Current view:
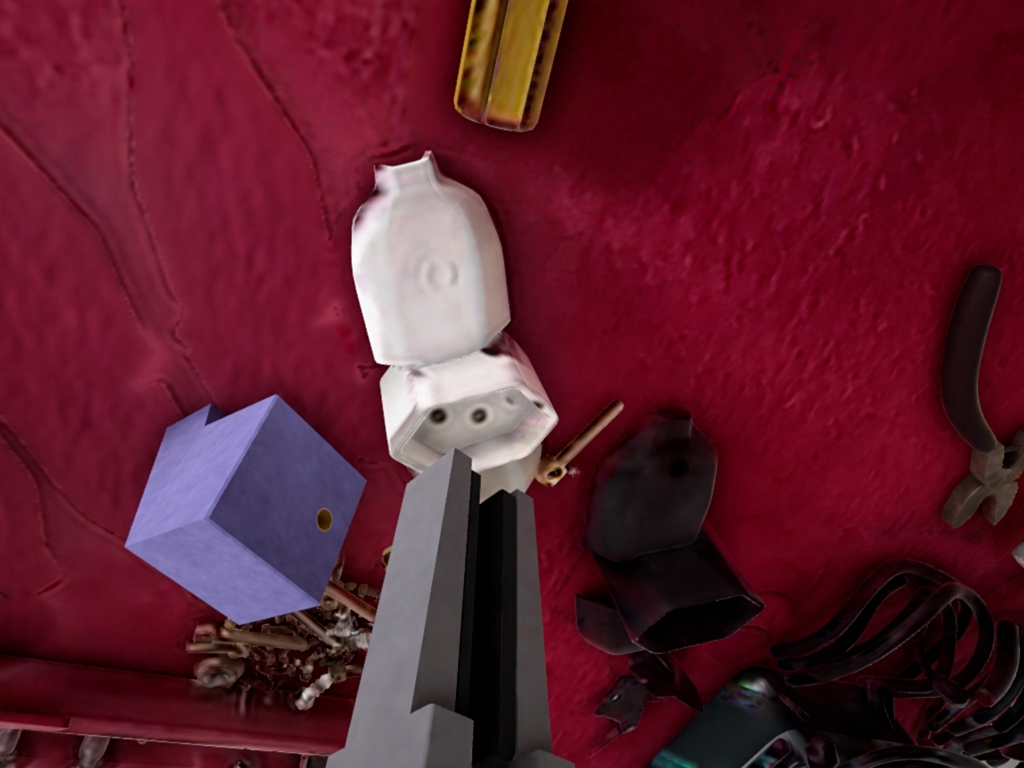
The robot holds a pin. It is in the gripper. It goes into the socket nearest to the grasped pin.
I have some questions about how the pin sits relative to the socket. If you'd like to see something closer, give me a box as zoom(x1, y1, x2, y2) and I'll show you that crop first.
zoom(210, 450, 480, 720)
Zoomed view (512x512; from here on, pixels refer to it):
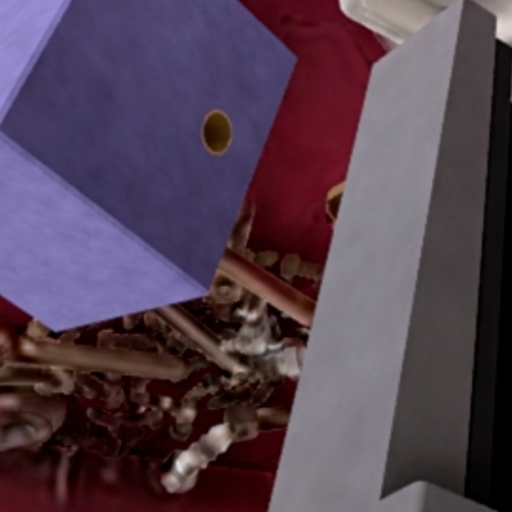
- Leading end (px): [334, 208]
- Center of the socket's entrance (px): [217, 132]
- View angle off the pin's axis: 48°
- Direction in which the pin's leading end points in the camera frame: [-0.75, 0.49, 0.43]
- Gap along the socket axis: 19 mm
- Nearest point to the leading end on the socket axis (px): [345, 91]
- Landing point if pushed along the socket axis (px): [199, 244]
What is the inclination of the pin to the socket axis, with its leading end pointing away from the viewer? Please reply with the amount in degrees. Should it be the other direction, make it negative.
2
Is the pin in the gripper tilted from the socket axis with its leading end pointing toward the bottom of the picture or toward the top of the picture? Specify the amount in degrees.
Down, 11°
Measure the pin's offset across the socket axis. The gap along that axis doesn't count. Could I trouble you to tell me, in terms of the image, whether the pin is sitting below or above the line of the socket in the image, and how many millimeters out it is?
Below, 11 mm
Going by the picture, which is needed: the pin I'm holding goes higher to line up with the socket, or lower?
higher
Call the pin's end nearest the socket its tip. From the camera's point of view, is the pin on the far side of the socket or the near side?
The near side
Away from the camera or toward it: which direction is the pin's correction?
Away from the camera.
